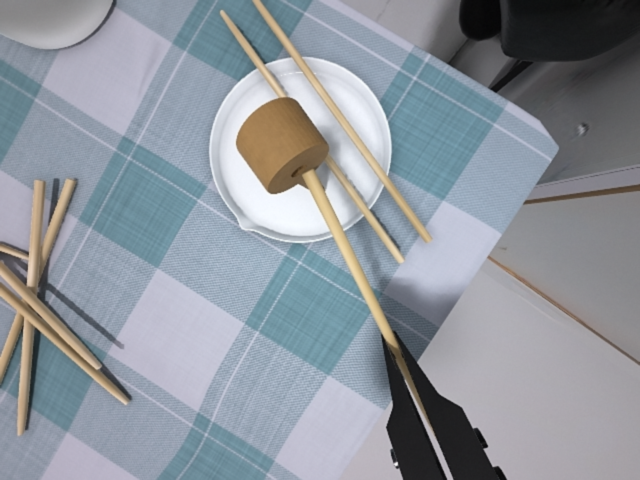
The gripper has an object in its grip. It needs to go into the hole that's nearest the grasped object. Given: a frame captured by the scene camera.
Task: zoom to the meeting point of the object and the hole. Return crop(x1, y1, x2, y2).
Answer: crop(250, 120, 350, 220)
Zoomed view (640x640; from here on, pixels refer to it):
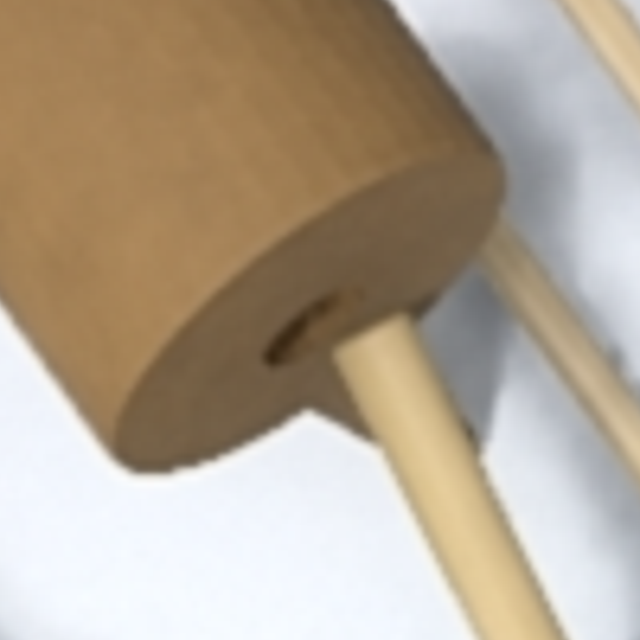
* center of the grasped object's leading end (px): (367, 327)
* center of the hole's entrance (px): (314, 327)
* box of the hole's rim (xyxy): [263, 286, 364, 367]
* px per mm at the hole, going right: 17.6
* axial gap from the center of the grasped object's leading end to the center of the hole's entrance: 2 mm
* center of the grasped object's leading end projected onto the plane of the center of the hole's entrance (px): (346, 297)
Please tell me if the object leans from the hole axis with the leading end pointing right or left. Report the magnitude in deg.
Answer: 9 deg right
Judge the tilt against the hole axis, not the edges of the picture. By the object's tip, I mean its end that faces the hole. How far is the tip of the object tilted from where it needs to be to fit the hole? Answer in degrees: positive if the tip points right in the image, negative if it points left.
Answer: +9°
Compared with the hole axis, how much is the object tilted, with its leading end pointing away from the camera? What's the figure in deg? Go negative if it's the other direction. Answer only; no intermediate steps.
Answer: -18
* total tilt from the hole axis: 20 deg
